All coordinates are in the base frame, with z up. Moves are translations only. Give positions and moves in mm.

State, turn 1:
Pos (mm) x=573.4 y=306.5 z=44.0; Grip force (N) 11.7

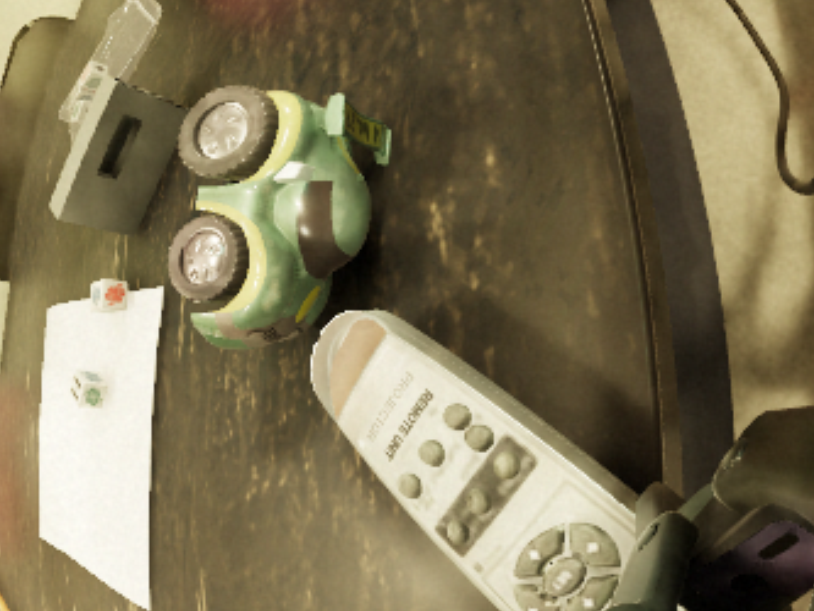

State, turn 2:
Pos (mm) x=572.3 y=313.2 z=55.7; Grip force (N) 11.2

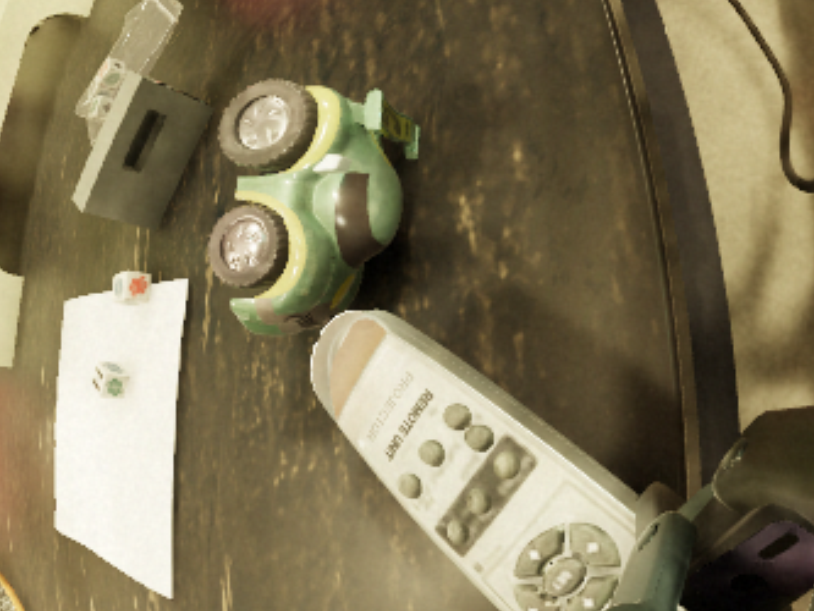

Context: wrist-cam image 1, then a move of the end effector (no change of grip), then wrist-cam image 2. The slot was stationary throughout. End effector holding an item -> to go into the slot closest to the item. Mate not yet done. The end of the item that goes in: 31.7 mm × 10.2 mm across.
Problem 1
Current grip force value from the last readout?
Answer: 11.2 N

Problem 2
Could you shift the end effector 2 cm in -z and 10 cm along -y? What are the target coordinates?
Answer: x=572.3 y=213.2 z=35.7
